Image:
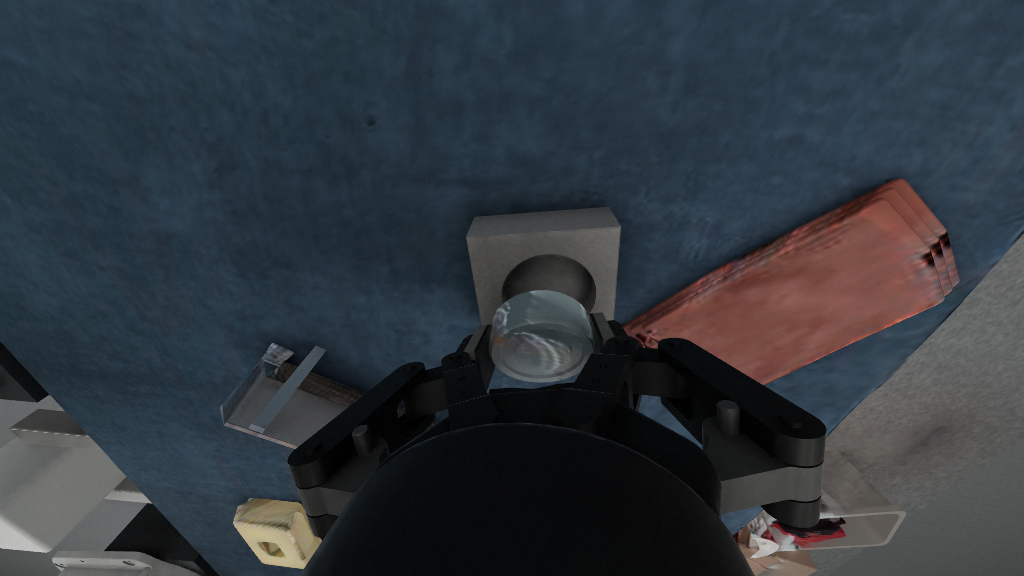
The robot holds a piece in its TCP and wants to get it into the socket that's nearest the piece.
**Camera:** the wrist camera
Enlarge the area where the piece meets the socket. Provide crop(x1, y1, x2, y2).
crop(460, 210, 650, 400)
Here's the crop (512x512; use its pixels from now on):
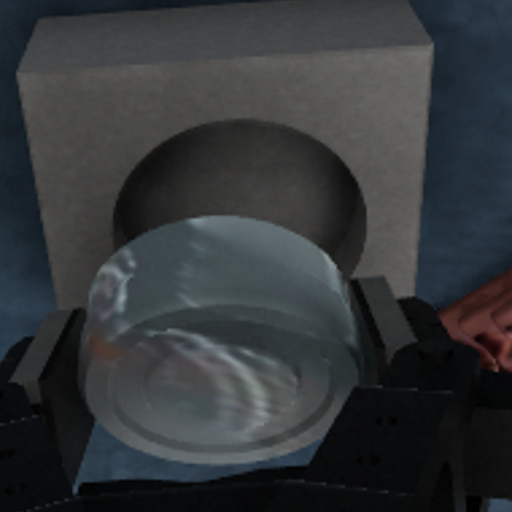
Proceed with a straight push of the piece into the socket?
No. Tilt the piece's tail end 12.5° towards the camera, pivoting on its leading end. Shift the piece 5.4 mm right and 5.8 mm towards the camera. Then push it straight in.
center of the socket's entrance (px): (238, 233)
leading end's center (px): (215, 301)
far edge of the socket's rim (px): (243, 333)
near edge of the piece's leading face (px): (209, 211)
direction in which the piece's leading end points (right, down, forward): [0.02, -0.69, 0.72]
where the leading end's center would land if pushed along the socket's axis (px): (214, 257)
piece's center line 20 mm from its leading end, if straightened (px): (218, 368)
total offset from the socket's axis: 7.9 mm
